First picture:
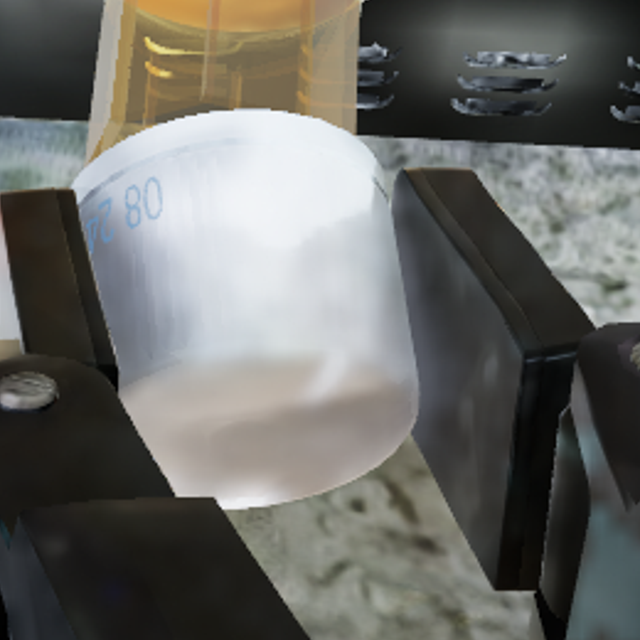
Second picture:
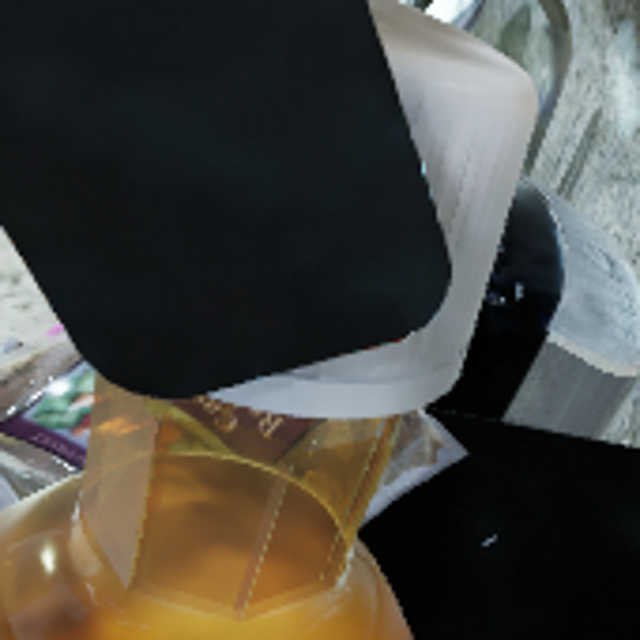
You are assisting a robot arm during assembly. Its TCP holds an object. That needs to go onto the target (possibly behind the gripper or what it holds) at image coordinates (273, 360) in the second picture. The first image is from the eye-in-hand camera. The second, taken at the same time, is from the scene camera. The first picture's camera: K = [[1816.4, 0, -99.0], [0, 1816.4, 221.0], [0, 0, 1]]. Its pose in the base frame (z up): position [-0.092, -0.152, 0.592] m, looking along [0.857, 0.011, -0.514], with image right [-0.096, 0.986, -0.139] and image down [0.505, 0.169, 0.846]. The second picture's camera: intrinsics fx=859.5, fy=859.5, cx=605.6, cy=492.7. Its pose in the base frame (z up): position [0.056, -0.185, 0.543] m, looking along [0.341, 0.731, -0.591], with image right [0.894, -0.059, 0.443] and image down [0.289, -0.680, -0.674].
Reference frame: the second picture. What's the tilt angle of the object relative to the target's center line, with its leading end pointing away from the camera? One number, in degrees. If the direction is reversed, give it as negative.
-8
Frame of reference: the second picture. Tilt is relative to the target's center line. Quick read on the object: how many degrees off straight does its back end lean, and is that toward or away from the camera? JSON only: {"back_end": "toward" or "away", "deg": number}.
{"back_end": "away", "deg": 8}
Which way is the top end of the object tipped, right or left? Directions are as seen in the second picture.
It's tipped left.
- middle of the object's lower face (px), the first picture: (220, 211)
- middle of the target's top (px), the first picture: (216, 173)
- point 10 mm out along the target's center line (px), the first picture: (210, 262)
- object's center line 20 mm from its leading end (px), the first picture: (245, 394)
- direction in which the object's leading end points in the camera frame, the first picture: [-0.01, -0.81, 0.59]
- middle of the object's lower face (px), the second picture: (284, 315)
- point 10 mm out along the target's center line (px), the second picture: (300, 264)
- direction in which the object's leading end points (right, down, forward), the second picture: [-0.34, 0.78, 0.52]
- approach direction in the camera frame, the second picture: [-0.44, 0.67, 0.59]
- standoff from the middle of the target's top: 4.3 mm
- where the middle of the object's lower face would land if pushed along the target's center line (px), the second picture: (273, 355)
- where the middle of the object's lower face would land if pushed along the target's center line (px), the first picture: (222, 174)
